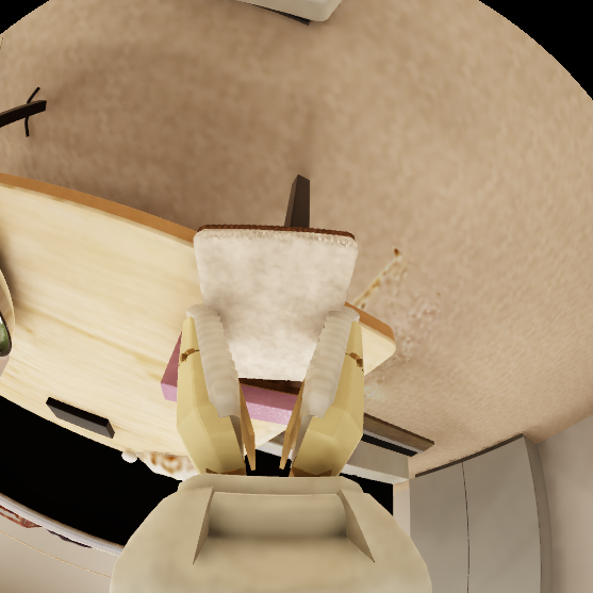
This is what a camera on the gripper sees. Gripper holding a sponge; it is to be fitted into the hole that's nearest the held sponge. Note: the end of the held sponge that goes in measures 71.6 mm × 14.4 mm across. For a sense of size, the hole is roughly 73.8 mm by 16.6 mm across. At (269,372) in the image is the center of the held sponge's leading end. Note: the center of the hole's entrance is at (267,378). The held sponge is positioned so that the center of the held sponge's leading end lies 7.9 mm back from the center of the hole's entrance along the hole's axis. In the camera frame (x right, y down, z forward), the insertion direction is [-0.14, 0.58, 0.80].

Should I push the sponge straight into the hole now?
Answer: No. Tilt the sponge's rear end 7° right, pivoting on its leading end. Turn it 6° clockwise, as seen from its rear end. Then guide it straight in.

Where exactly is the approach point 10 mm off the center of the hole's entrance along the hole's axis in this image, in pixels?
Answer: (270,371)

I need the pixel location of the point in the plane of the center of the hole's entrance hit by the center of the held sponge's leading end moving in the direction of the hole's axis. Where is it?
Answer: (267,379)

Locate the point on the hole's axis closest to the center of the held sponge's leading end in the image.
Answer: (269,372)
